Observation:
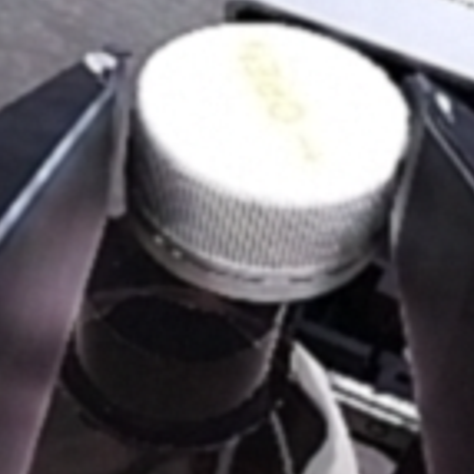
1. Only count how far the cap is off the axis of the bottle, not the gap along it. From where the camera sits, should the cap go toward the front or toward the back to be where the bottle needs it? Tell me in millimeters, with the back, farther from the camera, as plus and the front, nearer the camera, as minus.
-5 mm
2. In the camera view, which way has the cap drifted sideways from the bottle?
To the right
